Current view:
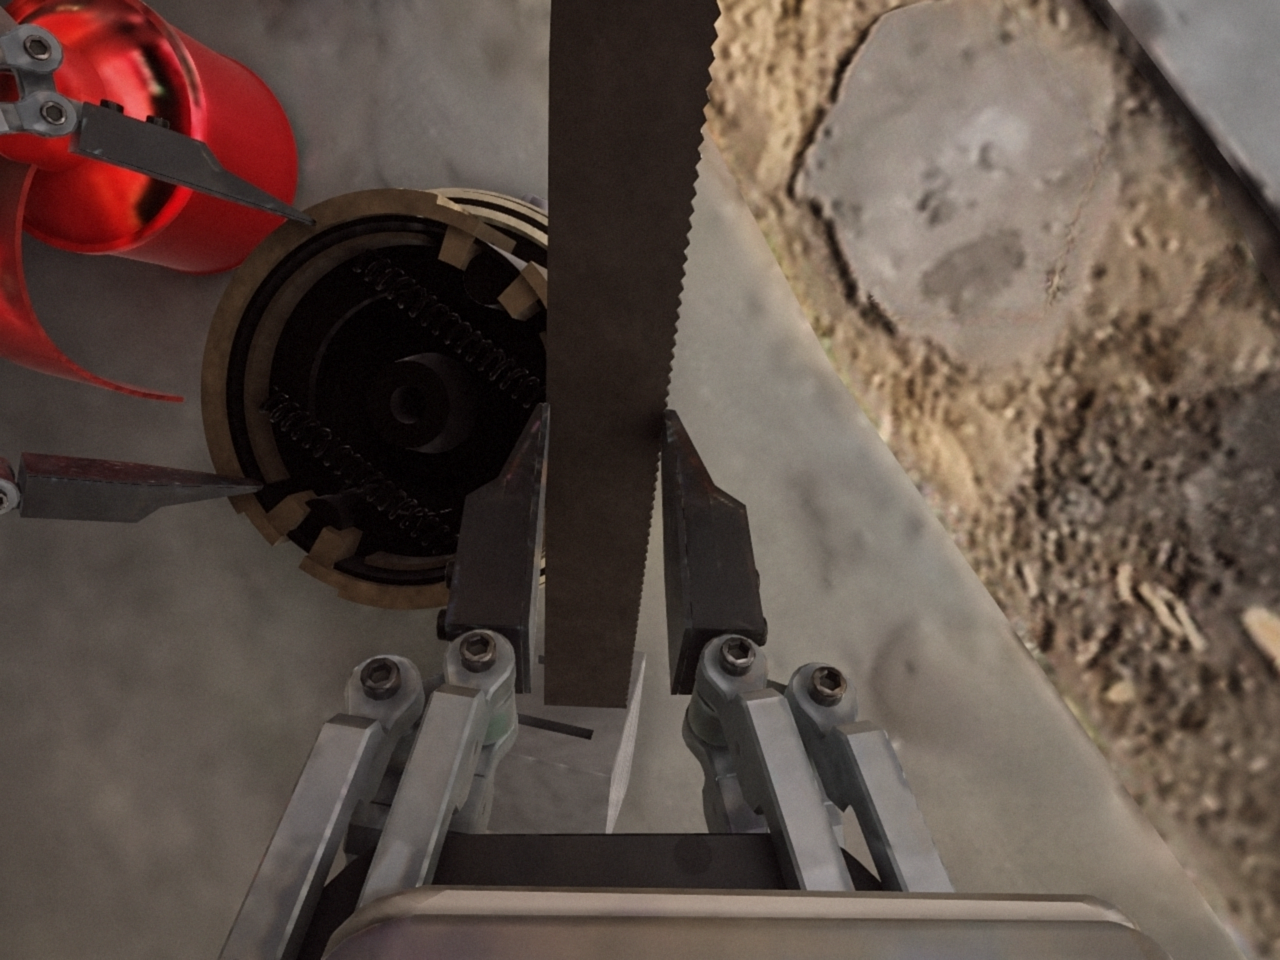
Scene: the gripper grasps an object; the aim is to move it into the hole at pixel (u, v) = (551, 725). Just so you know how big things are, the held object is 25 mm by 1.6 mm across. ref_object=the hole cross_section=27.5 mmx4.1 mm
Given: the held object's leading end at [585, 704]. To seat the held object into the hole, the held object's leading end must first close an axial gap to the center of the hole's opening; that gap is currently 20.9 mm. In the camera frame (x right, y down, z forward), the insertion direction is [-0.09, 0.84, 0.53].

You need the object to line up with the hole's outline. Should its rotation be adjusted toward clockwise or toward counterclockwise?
It should be adjusted toward clockwise.
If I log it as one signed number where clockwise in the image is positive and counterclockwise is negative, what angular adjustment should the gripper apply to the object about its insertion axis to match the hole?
13°
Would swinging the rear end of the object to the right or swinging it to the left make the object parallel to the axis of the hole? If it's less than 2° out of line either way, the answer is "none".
none
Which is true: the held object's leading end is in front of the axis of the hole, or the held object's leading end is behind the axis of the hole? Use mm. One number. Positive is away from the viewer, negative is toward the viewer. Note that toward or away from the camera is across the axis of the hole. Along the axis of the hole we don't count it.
-9.3
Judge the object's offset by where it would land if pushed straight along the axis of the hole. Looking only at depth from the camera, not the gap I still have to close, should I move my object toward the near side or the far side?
Toward the far side.
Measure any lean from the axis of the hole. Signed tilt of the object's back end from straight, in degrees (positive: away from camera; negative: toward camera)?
-10°
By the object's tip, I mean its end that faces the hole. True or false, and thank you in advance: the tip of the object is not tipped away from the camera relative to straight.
False
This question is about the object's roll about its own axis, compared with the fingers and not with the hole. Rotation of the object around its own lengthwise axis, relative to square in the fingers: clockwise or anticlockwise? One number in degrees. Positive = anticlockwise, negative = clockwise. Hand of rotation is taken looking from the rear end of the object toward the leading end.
-1
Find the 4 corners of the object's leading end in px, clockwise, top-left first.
[544, 700], [626, 704], [626, 708], [543, 705]
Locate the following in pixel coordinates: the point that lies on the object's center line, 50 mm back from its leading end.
[593, 601]
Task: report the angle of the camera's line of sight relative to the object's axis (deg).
31°
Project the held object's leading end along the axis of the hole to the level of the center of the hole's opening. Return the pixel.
[582, 750]
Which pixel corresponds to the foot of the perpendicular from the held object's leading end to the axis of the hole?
[553, 680]
